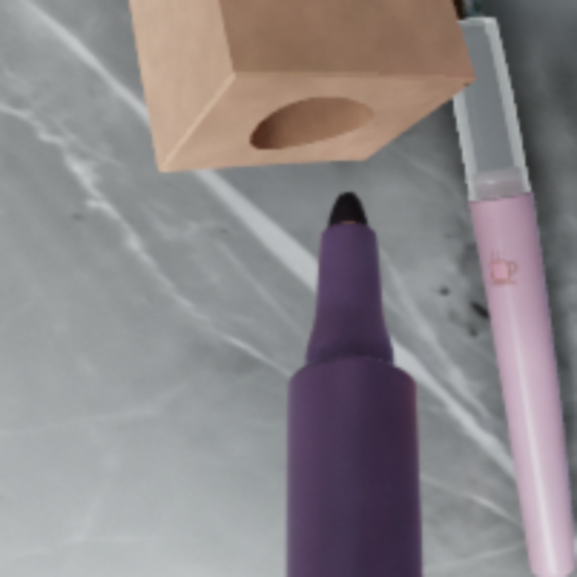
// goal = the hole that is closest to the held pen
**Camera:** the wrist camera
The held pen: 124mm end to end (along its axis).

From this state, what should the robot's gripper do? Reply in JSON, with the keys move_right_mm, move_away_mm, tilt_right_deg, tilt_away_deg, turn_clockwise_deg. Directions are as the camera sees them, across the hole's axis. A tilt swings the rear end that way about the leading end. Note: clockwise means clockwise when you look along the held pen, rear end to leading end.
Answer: {"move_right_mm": -2.9, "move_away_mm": 2.8, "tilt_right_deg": 11, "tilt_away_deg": 18, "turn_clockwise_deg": 0}
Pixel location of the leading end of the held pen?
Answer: x=348, y=190
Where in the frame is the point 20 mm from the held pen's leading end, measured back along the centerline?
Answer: x=350, y=330
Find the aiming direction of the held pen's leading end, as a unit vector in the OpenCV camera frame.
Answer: [-0.02, -0.95, 0.32]
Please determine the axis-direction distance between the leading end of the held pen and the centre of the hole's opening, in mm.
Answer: 11 mm
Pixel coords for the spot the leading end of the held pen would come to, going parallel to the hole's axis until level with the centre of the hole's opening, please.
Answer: x=330, y=112
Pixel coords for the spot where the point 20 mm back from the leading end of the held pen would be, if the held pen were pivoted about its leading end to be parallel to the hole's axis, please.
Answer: x=384, y=338
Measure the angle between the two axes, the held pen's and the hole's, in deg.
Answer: 21 deg
